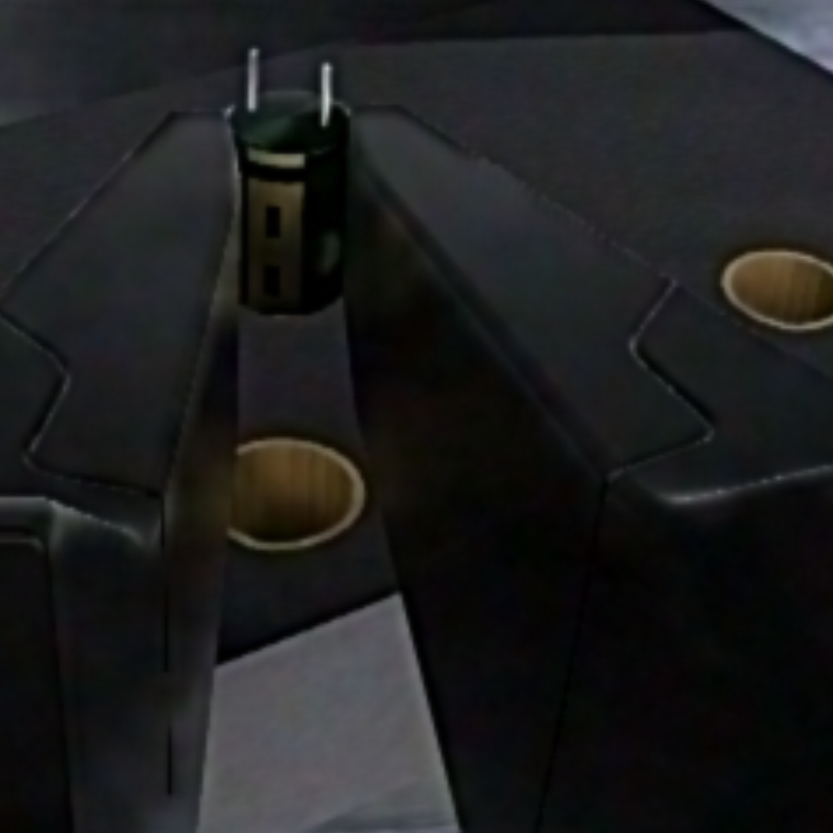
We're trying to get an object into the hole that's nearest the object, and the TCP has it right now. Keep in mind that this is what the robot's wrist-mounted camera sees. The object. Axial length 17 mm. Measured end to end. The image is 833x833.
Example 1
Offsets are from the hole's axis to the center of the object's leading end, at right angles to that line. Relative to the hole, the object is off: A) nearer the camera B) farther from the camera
A

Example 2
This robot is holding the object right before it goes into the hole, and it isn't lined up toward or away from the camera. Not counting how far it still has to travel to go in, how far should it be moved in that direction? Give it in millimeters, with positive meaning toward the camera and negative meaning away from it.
-4.5 mm

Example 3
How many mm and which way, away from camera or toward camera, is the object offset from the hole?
4.5 mm toward the camera.
